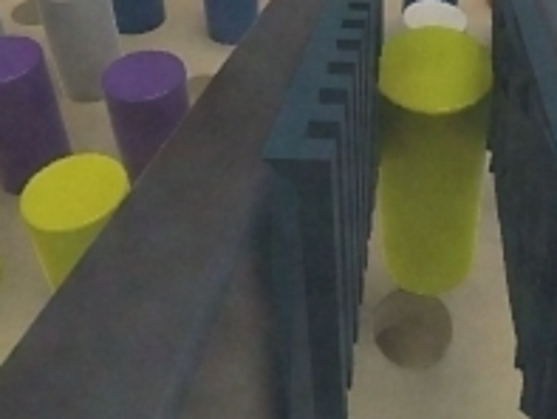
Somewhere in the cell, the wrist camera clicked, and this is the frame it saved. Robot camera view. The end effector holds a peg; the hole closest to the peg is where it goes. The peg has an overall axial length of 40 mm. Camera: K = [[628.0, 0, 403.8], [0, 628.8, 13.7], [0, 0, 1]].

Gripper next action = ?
Swing the peg's tail end 5° to the right and 6° further from the camera, pivoting on its leading end. Then guide it straight in.
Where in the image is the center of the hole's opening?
[412, 325]
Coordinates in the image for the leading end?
[428, 251]
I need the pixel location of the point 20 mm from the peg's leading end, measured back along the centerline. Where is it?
[430, 172]
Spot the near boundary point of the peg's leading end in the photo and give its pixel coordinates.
[420, 296]
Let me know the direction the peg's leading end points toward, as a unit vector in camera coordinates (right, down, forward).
[0.01, 0.77, 0.64]
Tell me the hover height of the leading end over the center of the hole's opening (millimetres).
21.4
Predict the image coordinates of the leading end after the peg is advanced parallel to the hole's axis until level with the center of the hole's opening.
[414, 324]
